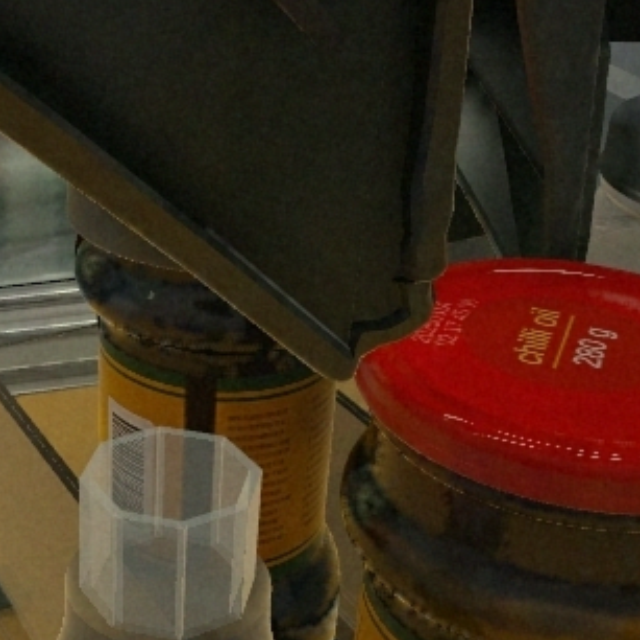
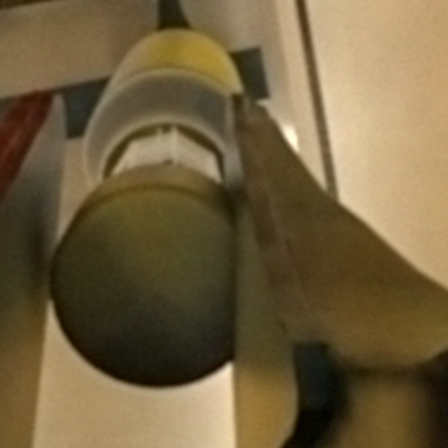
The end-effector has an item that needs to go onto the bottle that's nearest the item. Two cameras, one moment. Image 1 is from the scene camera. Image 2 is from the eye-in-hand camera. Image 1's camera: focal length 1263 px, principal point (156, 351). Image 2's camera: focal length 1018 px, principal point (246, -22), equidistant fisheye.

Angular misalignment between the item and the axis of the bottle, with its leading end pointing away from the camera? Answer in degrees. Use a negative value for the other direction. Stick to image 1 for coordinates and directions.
-1

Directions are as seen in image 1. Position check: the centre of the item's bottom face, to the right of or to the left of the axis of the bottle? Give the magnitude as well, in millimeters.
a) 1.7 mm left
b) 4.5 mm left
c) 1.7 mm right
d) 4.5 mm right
c

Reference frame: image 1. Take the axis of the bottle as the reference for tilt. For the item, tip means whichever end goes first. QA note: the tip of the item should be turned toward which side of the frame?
Right

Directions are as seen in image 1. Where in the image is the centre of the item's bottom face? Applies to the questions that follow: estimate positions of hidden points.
(195, 222)

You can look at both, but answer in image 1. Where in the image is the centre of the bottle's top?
(171, 474)

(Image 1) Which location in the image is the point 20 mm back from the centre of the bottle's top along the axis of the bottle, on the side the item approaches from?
(176, 319)

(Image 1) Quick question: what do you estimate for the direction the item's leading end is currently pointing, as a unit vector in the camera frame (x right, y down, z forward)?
[-0.09, 0.89, 0.45]

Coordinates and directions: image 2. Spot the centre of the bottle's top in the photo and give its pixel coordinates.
(164, 209)

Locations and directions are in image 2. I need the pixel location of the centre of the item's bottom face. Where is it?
(161, 255)

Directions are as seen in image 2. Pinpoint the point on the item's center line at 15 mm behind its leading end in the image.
(157, 283)

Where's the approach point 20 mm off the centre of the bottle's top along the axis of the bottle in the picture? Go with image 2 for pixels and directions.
(161, 243)

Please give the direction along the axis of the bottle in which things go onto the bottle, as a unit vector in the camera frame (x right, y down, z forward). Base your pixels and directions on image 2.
[-0.05, -0.04, 1.00]

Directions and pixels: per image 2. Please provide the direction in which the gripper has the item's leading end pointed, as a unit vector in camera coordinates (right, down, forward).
[-0.05, 0.03, 1.00]

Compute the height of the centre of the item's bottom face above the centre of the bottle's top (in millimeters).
31.2 mm

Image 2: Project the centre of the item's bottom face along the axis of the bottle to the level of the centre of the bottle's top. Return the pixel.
(166, 200)

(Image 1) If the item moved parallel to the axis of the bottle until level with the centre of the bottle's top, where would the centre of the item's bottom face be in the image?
(186, 474)
